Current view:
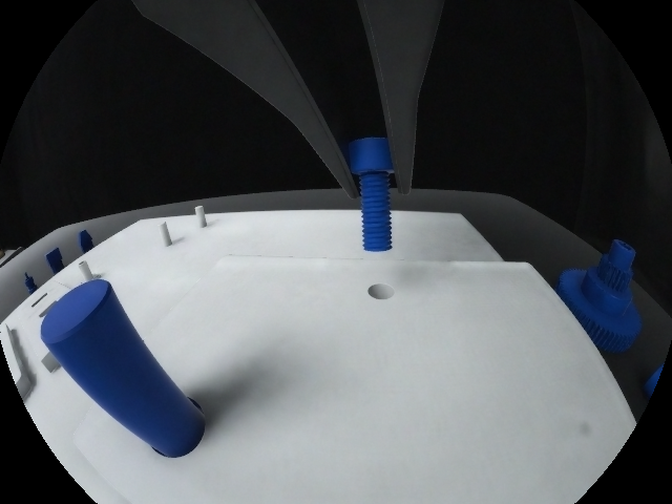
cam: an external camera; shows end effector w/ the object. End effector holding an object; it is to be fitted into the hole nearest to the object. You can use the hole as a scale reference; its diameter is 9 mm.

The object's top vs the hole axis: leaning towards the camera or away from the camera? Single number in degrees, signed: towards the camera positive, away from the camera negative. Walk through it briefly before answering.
If it were straight, the object would be seen about 63° from end-on
It's seen about 78° from end-on
Its top leans 78 - 63 = 15° away from the camera, so its lower end points towards the camera
Final answer: -15

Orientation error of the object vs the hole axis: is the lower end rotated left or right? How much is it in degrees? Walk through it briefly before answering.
Lower end at (377, 248)
20 mm back along its center line: (374, 173)
If it were straight, that would be at (378, 173)
The difference has a component of 5.1 px left
At about 3.98 px/mm, that's 5.1 / 3.98 = 1.3 mm
Its top leans asin(1.3 / 20) = 4° that way, so its lower end points right
Final answer: 4° right

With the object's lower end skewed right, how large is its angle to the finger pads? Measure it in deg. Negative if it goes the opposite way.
-3

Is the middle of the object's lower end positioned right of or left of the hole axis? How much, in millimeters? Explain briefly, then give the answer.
Lower end at (377, 248), hole at (381, 290)
Gap along the axis ≈ 20.5 mm
Pushed straight in, it lands at (374, 306)
Its miss has a component of 5.6 px left
Scale that way ≈ 3.03 px/mm
Offset = 5.6 / 3.03 = 1.8 mm
Final answer: 1.8 mm left

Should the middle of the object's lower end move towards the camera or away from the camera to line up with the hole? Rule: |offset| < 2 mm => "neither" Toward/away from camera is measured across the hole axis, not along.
away
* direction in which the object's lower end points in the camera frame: [0.06, 0.97, 0.22]
